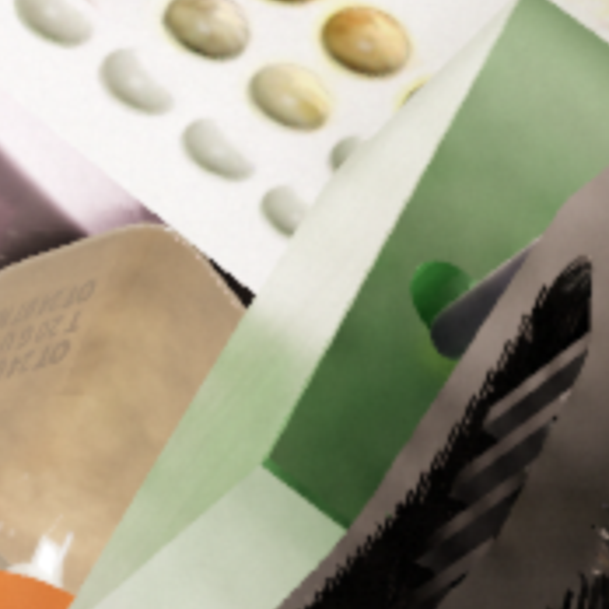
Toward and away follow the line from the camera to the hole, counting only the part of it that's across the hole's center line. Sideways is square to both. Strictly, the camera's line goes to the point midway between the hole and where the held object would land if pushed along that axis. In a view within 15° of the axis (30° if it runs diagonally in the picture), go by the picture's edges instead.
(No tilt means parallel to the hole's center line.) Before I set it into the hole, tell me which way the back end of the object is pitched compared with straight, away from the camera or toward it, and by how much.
Toward the camera by 8°
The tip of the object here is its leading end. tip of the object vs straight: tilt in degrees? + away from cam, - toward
+8°
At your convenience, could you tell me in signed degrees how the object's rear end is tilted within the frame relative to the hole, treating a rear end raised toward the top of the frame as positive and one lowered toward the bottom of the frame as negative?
-4°
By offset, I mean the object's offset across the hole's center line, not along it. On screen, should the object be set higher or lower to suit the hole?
higher
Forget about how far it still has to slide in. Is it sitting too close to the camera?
Yes
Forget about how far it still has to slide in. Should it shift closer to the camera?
No
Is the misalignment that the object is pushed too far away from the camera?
No
